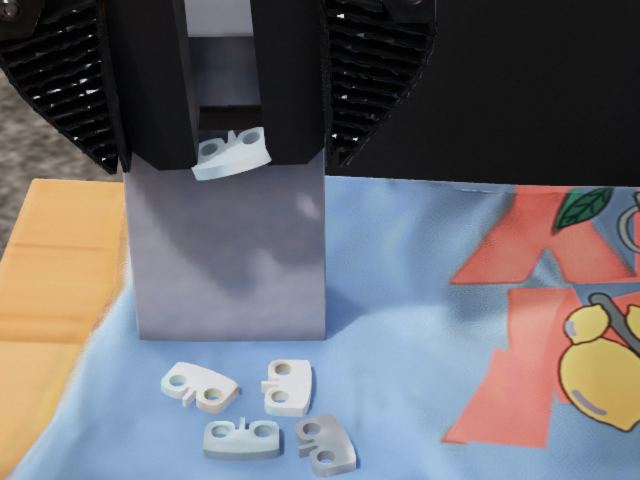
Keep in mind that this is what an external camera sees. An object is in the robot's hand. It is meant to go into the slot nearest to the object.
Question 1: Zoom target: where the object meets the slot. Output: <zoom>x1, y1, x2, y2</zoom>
<zoom>160, 50, 350, 240</zoom>
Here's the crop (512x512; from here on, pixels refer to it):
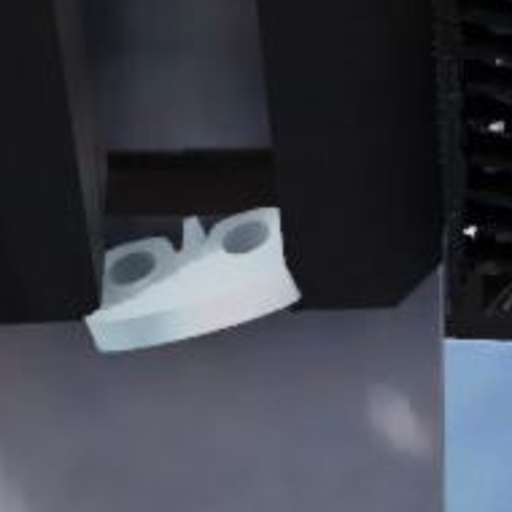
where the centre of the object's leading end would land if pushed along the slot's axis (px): [201, 181]
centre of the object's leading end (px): [197, 231]
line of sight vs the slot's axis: 32.9°
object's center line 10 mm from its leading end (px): [193, 303]
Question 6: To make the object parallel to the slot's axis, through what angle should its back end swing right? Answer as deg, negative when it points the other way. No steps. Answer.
0.1
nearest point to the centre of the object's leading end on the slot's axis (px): [222, 233]
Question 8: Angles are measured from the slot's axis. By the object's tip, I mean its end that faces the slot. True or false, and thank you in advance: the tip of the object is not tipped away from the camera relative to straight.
True
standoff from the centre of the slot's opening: 8 mm
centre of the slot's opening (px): [224, 182]
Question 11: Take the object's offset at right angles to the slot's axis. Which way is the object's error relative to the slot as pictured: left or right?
Left
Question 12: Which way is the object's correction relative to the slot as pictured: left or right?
Right
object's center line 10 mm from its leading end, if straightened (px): [193, 298]
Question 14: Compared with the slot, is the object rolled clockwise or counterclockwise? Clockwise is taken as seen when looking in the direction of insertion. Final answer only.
counterclockwise
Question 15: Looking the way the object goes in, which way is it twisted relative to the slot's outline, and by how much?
Counterclockwise, 17.4°
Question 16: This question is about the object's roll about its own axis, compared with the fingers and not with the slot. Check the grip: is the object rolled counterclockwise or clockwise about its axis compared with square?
counterclockwise
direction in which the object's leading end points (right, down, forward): [0.00, -0.64, 0.77]
